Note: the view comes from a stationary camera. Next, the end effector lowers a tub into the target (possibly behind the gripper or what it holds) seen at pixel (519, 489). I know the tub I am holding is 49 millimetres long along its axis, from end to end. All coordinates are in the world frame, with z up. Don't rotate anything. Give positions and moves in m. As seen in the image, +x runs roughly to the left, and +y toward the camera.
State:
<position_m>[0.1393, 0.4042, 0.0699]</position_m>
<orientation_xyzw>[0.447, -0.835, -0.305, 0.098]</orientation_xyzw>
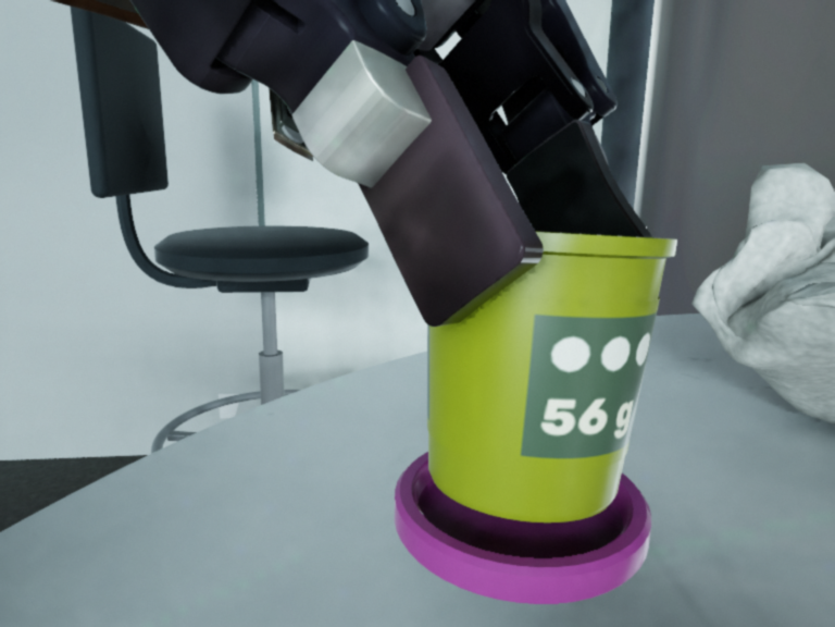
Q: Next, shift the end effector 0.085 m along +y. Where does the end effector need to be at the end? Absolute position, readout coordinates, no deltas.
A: [0.1393, 0.4892, 0.0699]
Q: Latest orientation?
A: [0.447, -0.835, -0.305, 0.098]
